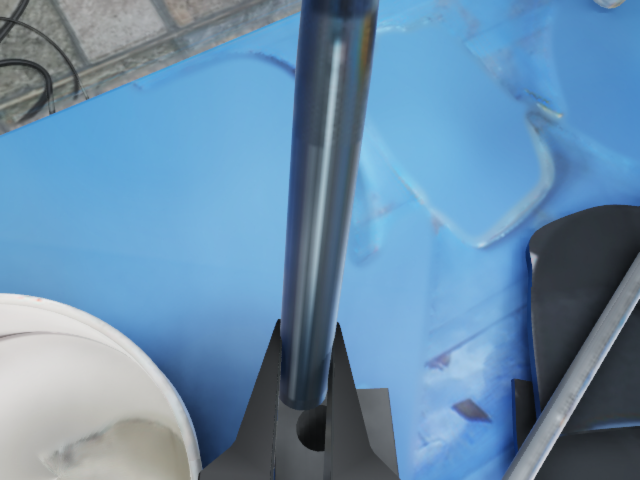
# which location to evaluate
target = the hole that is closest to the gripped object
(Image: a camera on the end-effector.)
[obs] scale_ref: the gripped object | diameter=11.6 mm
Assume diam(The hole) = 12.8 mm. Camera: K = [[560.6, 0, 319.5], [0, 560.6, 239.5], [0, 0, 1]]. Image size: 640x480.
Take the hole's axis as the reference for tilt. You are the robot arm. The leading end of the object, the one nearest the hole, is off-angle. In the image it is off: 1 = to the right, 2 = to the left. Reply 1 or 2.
2

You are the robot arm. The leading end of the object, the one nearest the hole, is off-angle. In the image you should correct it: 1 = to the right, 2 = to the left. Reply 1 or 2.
1

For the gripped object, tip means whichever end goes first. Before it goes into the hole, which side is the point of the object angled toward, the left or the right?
It's angled toward the left.

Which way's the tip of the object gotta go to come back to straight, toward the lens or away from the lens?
Away

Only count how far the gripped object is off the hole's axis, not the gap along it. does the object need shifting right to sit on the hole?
yes

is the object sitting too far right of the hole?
no

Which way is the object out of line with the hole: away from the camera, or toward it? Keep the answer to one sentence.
It is out of line toward the camera.

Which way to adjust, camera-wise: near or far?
Far.

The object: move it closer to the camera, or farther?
Farther
